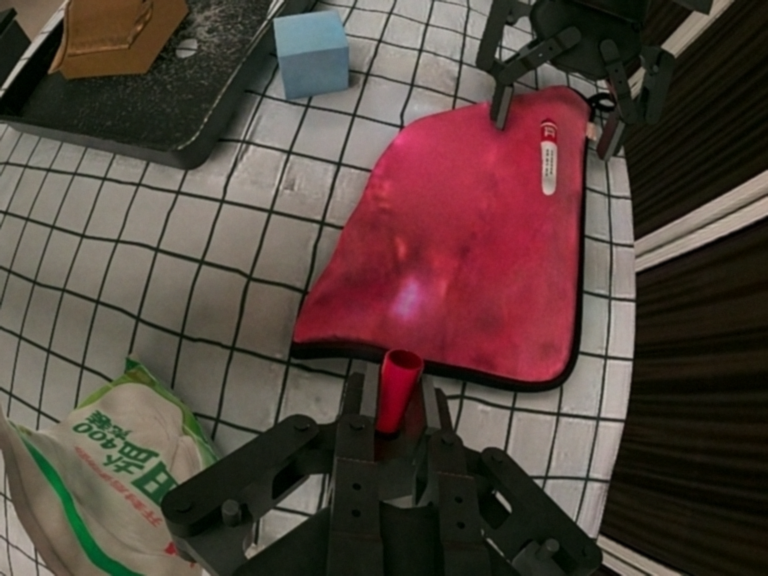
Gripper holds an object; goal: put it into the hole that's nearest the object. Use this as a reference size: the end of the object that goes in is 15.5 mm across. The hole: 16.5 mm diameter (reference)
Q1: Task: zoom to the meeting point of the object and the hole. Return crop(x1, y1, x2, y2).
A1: crop(300, 320, 450, 470)
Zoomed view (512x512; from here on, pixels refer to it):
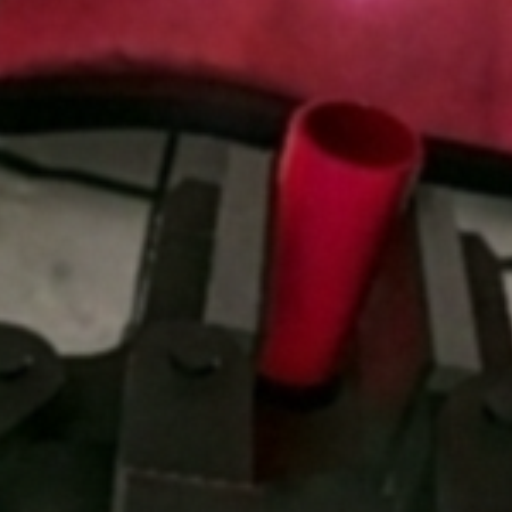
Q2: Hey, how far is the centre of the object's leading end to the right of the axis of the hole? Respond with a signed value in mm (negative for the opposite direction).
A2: -0.2
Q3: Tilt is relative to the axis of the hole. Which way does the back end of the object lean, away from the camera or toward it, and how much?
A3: Toward the camera, 7.2 degrees.
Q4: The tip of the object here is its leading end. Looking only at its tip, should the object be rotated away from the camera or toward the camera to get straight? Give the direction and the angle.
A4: Toward the camera, 7.2°
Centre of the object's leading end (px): (289, 354)
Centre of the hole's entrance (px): (285, 373)
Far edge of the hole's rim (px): (295, 342)
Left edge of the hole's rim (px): (227, 354)
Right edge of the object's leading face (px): (339, 369)
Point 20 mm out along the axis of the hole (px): (325, 253)
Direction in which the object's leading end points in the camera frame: [-0.23, 0.90, 0.36]
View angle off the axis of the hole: 55.4°
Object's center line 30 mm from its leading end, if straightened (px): (352, 166)
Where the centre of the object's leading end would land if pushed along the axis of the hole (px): (283, 371)
